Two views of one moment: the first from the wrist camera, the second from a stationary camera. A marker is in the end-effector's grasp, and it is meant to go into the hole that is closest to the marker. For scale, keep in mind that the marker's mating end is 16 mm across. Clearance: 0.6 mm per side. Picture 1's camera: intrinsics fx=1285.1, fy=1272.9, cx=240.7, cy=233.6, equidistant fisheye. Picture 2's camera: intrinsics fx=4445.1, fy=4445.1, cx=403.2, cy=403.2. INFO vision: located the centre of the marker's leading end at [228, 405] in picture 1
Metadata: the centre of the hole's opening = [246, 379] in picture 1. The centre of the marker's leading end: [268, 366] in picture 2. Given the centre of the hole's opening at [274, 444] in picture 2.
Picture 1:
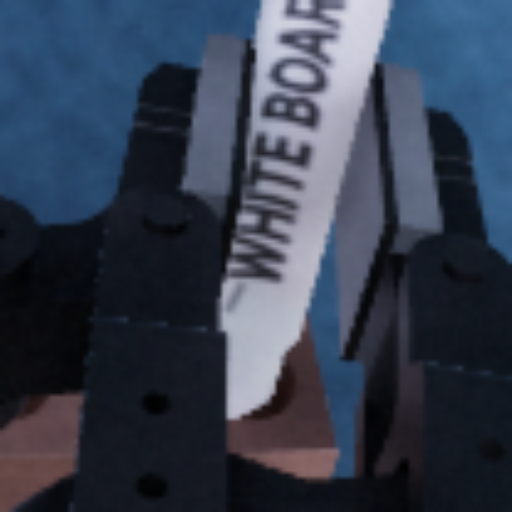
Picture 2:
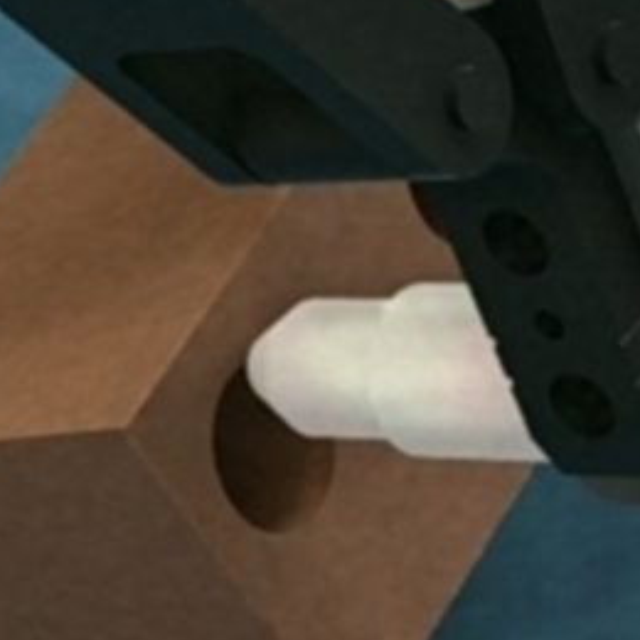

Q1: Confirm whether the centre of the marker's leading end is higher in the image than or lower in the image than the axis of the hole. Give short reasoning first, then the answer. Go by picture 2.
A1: Leading end at [268, 366], hole at [274, 444]
Gap along the axis ≈ 1.2 mm
Pushed straight in, it lands at [259, 367]
Its miss has a component of 78.2 px toward the top of the picture
Scale that way ≈ 10.43 px/mm
Offset = 78.2 / 10.43 = 7.5 mm
Answer: higher
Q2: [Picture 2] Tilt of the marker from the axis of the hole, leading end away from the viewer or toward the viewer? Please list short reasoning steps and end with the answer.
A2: If it were straight, the marker would be seen about 46° from end-on
It's seen about 49° from end-on
Its back end leans 49 - 46 = 3° away from the viewer, so its leading end points toward the viewer
Answer: toward
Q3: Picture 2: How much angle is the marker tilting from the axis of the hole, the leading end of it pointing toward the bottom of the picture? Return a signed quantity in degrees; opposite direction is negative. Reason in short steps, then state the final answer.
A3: Leading end at [268, 366]
20 mm back along its center line: [430, 369]
If it were straight, that would be at [424, 349]
The difference has a component of 20.5 px toward the bottom of the picture
At about 10.79 px/mm, that's 20.5 / 10.79 = 1.9 mm
Its back end leans asin(1.9 / 20) = 5° that way, so its leading end points toward the top of the picture
Answer: -5
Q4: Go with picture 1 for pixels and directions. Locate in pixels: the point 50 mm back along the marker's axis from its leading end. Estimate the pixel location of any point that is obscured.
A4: [287, 157]
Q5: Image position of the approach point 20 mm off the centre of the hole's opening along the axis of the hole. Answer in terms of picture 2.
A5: [429, 430]
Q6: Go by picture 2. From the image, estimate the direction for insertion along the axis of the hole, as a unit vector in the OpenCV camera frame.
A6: [-0.74, 0.07, 0.67]
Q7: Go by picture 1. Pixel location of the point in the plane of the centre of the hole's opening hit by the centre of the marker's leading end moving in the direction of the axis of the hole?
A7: [227, 410]
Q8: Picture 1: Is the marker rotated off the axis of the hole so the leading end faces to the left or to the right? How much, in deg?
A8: 0°
